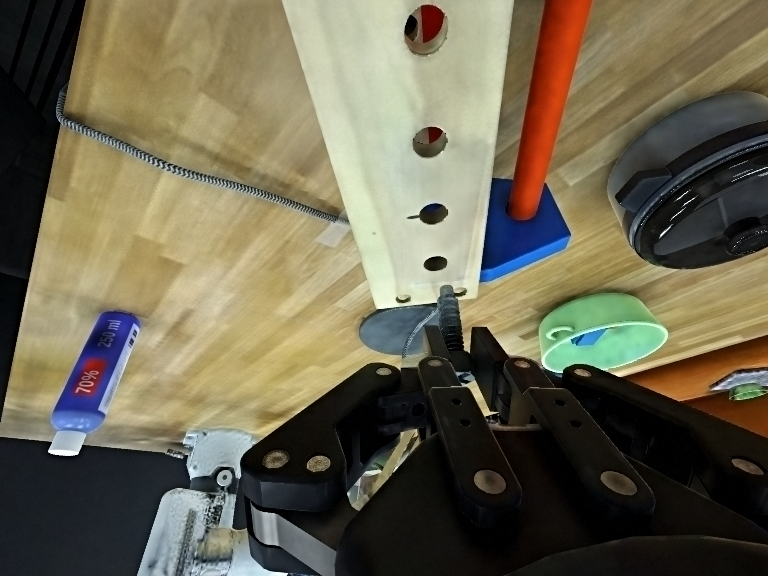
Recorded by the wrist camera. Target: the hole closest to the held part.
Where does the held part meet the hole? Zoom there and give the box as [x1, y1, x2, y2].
[390, 200, 560, 370]
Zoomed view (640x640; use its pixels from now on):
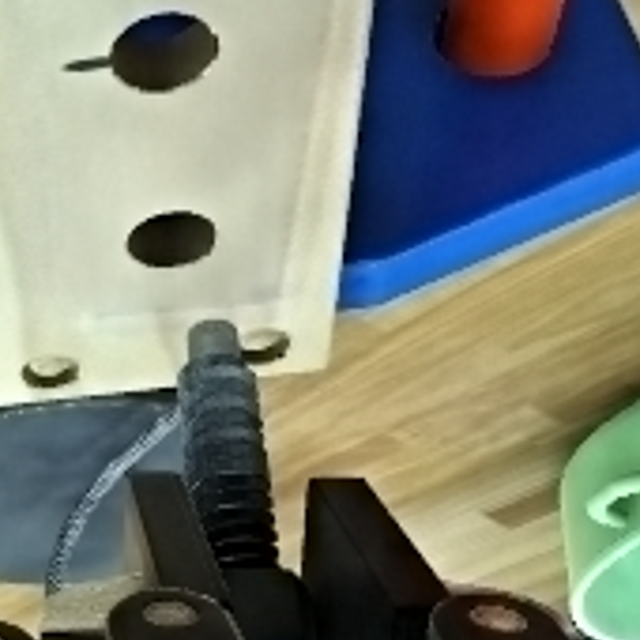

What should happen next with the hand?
Swing the held part's rear end 3.0° to the right, pivoting on its leading end. Shift the held part 3.6 mm to the left and 5.9 mm further from the camera. Then slide it straight in.

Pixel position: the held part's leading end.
(211, 332)

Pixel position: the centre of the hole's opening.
(171, 241)

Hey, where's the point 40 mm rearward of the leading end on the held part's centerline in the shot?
(239, 587)

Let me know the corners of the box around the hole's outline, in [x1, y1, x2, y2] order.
[127, 212, 216, 268]

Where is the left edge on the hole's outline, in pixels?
(127, 249)

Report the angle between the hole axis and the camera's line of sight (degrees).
51.8°

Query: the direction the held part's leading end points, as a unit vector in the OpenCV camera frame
[0.01, -0.81, 0.58]

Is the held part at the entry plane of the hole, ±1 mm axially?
No

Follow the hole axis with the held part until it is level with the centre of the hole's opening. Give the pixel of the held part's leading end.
(191, 214)

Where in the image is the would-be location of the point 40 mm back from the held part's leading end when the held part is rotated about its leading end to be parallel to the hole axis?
(256, 588)

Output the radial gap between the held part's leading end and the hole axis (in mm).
6.9 mm
